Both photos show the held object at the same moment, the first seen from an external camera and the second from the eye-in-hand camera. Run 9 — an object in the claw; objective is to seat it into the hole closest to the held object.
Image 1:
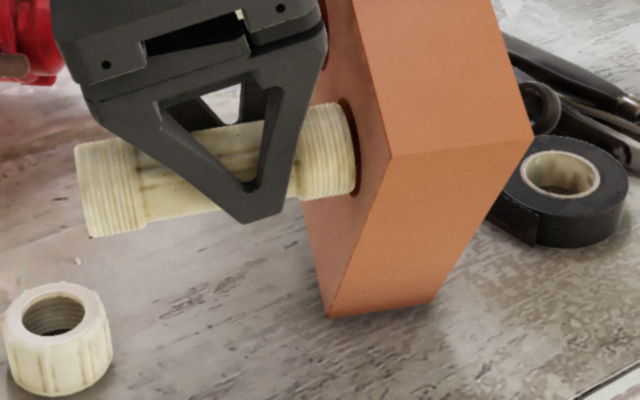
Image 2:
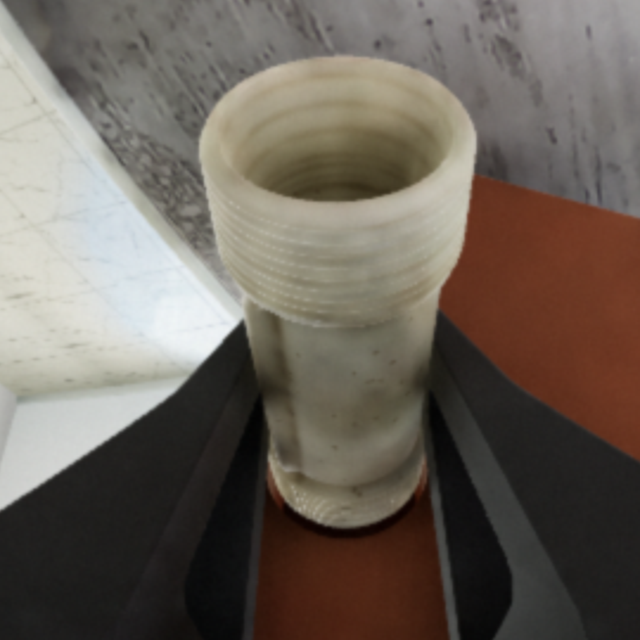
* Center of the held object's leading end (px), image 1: (344, 147)
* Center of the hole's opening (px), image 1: (347, 147)
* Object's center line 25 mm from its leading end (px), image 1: (271, 159)
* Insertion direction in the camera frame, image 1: [0.97, -0.13, 0.20]
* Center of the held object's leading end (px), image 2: (347, 463)
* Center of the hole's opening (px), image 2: (346, 464)
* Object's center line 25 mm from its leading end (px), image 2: (345, 407)
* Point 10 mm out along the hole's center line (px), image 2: (345, 447)
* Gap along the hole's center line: 1 mm
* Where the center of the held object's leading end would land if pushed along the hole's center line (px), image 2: (347, 464)
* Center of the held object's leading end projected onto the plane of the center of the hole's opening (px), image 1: (347, 146)
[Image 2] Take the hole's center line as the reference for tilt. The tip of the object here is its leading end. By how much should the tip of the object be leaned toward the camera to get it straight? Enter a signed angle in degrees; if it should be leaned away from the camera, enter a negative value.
-3.4°
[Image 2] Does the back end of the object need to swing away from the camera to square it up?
No
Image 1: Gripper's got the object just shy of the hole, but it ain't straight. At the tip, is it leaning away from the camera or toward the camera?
Toward
